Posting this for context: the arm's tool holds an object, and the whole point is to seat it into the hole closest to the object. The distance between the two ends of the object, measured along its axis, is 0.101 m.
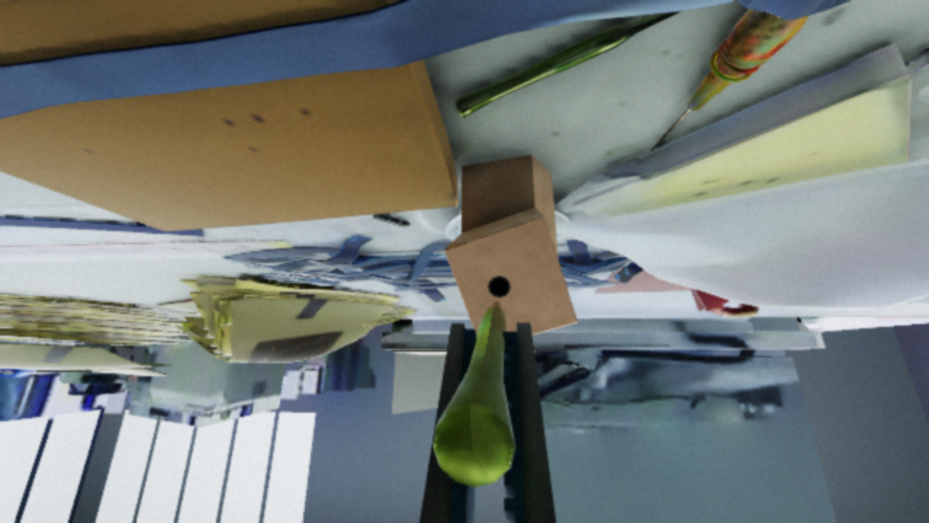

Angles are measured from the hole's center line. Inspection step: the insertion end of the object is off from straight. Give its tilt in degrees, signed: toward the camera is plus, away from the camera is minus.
-10°
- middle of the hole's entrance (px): (499, 286)
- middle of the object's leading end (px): (496, 305)
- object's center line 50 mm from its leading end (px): (491, 337)
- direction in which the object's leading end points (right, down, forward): [0.13, -0.05, 0.99]
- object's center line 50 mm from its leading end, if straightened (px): (489, 367)
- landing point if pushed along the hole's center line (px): (498, 287)
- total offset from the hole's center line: 0.000 m
